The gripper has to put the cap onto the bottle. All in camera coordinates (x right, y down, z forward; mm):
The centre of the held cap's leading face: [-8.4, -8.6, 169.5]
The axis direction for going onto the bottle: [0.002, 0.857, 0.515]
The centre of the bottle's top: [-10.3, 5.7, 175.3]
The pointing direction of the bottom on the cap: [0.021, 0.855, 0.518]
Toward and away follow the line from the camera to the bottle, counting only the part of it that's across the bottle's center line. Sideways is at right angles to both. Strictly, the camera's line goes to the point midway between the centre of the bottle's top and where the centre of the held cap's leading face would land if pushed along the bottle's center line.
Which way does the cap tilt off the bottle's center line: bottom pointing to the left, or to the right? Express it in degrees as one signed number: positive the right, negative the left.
+1
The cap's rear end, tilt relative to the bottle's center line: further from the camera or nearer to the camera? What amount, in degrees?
0 degrees
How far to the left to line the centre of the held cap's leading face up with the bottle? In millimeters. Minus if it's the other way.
+2.1
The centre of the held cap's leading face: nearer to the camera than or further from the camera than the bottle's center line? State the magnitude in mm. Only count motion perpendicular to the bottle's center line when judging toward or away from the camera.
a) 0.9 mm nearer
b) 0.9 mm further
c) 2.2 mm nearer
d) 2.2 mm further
d
